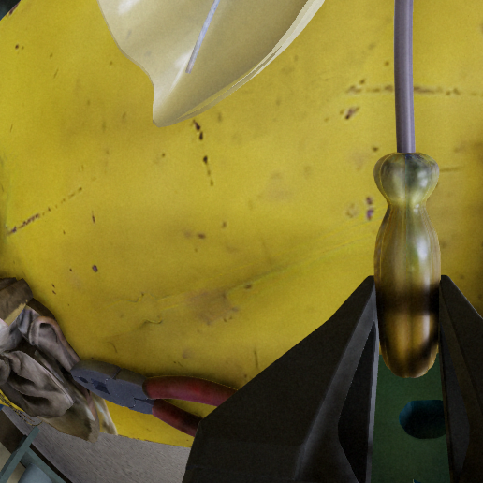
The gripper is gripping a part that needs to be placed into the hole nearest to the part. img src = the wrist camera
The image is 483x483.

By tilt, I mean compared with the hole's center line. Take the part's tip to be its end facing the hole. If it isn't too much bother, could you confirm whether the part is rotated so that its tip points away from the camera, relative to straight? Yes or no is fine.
No

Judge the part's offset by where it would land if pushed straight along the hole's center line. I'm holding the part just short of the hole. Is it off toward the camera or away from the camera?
It's off toward the camera.

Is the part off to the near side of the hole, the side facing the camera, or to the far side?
near

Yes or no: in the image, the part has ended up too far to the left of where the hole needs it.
Yes
